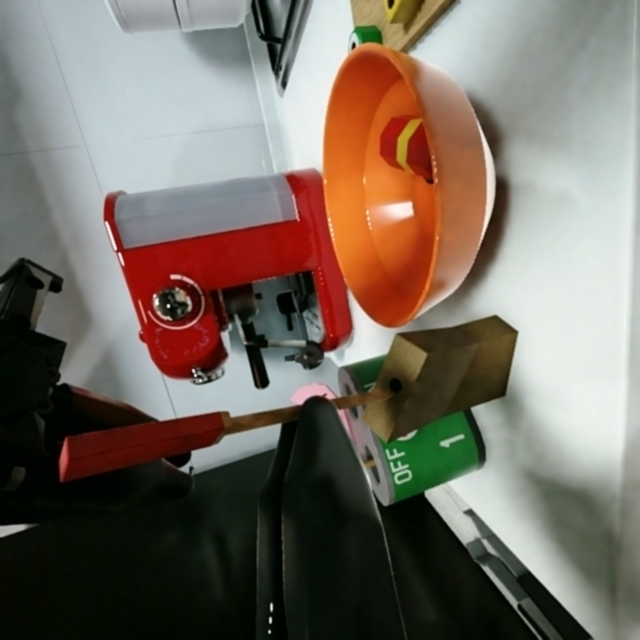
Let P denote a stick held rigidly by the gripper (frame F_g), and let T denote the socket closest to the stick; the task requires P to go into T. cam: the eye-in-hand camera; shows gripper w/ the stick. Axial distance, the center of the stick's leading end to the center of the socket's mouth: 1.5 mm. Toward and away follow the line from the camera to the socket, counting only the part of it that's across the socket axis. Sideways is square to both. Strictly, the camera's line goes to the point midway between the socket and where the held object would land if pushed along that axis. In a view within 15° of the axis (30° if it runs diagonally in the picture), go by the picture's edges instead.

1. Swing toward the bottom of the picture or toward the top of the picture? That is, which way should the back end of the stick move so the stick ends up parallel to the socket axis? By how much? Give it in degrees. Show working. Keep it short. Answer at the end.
Leading end at (392, 392)
50 mm back along its center line: (317, 408)
If it were straight, that would be at (314, 417)
The difference has a component of 7.8 px toward the top of the picture
At about 2.72 px/mm, that's 7.8 / 2.72 = 2.9 mm
Its back end leans asin(2.9 / 50) = 3° that way, so its leading end points toward the bottom of the picture
Answer: 3 degrees down
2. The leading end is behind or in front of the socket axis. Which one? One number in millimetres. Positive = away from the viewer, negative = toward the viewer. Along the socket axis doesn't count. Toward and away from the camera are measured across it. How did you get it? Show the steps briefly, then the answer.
Leading end at (392, 392), socket at (395, 385)
Gap along the axis ≈ 1.5 mm
Pushed straight in, it lands at (394, 392)
Its miss has a component of 3.3 px away from the viewer
Scale that way ≈ 1.64 px/mm
Offset = 3.3 / 1.64 = 2.0 mm
Answer: 2.0
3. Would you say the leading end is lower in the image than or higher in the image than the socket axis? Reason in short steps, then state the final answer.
Leading end at (392, 392), socket at (395, 385)
Gap along the axis ≈ 1.5 mm
Pushed straight in, it lands at (394, 392)
Its miss has a component of 6.1 px toward the bottom of the picture
Scale that way ≈ 2.13 px/mm
Offset = 6.1 / 2.13 = 2.9 mm
Answer: lower
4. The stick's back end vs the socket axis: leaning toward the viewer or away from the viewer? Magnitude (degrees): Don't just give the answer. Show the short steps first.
If it were straight, the stick would be seen about 38° from end-on
It's seen about 35° from end-on
Its back end leans 38 - 35 = 3° toward the viewer, so its leading end points away from the viewer
Answer: 3 degrees toward
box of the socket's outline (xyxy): [389, 378, 401, 392]
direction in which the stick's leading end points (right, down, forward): [0.72, 0.04, 0.69]
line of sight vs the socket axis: 38 degrees
